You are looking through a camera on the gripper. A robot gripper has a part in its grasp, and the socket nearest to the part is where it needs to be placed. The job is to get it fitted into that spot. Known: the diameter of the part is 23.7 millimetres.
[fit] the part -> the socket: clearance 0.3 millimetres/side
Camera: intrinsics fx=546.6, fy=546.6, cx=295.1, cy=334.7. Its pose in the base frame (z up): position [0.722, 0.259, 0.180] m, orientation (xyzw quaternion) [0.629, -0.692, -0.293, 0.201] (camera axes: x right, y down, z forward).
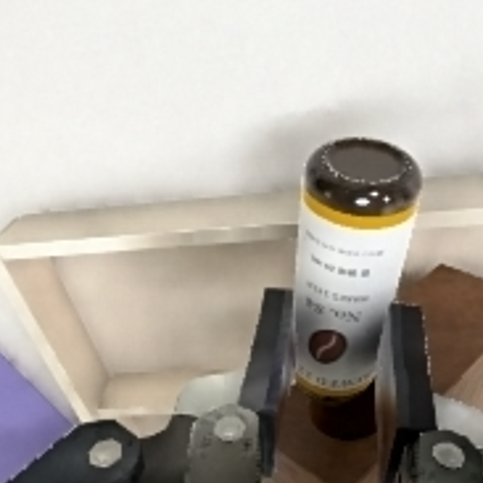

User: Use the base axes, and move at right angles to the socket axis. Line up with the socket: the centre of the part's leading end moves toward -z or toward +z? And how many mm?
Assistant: +z, 1.2 mm
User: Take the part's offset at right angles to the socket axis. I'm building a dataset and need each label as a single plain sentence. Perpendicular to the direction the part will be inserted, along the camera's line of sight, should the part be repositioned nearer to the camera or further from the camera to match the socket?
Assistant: It should be repositioned nearer to the camera.
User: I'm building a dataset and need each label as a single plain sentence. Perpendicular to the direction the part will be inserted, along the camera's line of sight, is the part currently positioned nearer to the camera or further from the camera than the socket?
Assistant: It is positioned further from the camera.
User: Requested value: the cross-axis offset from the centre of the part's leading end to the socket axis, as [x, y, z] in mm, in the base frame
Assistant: [0.0, -5.3, 1.2]
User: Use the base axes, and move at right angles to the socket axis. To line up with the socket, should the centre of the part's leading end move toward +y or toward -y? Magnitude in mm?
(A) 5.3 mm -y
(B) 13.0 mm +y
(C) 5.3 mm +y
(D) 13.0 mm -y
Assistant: A
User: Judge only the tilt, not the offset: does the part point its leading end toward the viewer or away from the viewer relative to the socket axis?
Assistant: Away
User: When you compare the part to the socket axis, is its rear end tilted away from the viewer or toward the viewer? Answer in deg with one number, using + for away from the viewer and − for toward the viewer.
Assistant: -7
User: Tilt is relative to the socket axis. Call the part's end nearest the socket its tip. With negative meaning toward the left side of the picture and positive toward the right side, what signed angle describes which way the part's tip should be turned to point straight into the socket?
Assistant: +10°
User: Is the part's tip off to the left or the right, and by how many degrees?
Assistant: The left, 10°
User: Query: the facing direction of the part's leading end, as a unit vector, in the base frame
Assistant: [-0.98, 0.19, -0.09]
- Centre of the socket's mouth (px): (349, 406)
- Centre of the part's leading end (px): (329, 383)
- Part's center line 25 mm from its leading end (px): (339, 321)
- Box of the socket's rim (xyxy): [308, 376, 392, 439]
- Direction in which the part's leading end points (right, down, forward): [-0.06, 0.68, 0.73]
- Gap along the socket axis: 8.8 mm
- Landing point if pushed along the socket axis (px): (331, 403)
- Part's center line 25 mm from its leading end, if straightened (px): (320, 314)
